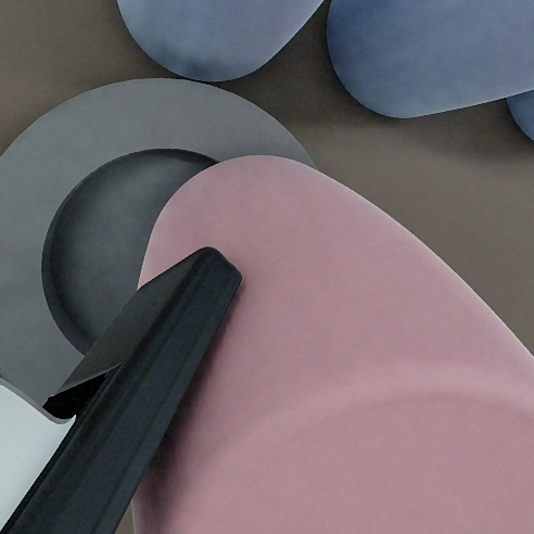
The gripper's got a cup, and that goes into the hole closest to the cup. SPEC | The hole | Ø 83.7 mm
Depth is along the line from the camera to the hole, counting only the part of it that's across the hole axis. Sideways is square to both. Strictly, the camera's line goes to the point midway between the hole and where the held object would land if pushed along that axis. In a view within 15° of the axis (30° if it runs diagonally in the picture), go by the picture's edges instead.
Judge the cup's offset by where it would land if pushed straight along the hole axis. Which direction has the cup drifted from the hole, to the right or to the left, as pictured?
It has drifted to the right.

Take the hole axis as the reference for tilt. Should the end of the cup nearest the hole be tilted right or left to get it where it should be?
left

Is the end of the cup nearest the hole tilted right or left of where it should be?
right
